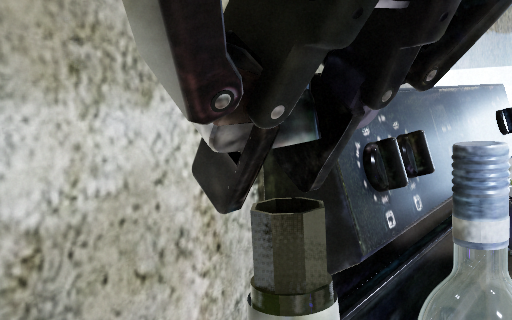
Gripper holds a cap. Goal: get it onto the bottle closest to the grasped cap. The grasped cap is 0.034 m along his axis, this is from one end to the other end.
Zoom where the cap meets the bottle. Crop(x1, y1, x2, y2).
crop(160, 30, 400, 270)
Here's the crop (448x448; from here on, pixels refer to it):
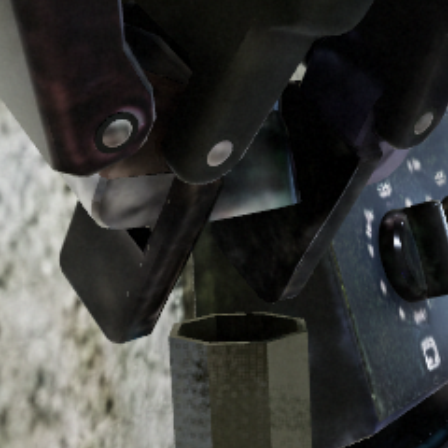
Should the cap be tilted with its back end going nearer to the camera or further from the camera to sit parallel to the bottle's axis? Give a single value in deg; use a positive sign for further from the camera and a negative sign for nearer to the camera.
-4
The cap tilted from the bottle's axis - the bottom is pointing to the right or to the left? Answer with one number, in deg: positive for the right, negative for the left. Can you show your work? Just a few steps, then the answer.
Bottom at x=212, y=218
30 mm back along its center line: x=179, y=45
If it were straight, that would be at x=203, y=41
The difference has a component of 23.8 px to the left
At about 5.9 px/mm, that's 23.8 / 5.9 = 4.0 mm
Its back end leans asin(4.0 / 30) = 8° that way, so its bottom points to the right
So: 8
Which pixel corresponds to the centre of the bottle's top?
x=237, y=327
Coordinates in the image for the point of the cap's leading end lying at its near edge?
x=210, y=221
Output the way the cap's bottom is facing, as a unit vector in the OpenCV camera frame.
[0.19, 0.98, 0.05]
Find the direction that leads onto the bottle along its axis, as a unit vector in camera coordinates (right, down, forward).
[0.06, 0.99, 0.13]
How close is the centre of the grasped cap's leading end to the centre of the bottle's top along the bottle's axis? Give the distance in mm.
19.9 mm
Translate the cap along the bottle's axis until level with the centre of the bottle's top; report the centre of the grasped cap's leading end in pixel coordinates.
x=218, y=330
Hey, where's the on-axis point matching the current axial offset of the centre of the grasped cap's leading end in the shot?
x=232, y=216
